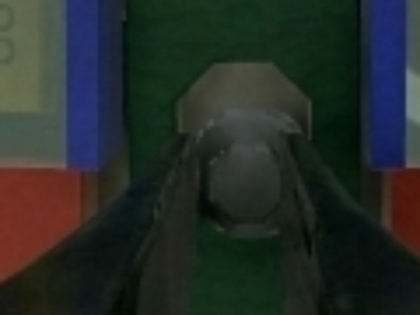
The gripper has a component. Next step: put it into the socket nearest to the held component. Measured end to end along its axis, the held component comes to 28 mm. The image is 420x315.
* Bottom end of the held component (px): (251, 165)
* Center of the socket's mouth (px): (243, 129)
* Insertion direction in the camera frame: [0.05, -0.09, 1.00]
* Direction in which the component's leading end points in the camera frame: [0.03, 0.07, 1.00]
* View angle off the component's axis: 6.8°
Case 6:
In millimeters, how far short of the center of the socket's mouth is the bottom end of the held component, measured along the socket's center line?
Can't tell exactly from nearly end-on: probably 0 to 13 mm. A look from the side would help.
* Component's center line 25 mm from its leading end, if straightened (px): (246, 202)
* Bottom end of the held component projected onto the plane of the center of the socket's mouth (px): (252, 161)
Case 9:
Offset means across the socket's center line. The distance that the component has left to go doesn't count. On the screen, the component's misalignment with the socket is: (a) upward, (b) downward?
(b) downward
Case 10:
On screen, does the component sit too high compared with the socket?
No
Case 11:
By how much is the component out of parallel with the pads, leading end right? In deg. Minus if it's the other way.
0.0
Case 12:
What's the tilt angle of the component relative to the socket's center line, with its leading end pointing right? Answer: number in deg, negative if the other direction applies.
-0.8
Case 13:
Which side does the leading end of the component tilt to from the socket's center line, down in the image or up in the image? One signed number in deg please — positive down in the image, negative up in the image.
8.8
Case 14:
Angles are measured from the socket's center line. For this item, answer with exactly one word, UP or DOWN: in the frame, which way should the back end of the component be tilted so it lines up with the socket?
DOWN
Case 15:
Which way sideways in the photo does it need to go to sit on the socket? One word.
left
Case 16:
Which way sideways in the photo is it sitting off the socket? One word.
right
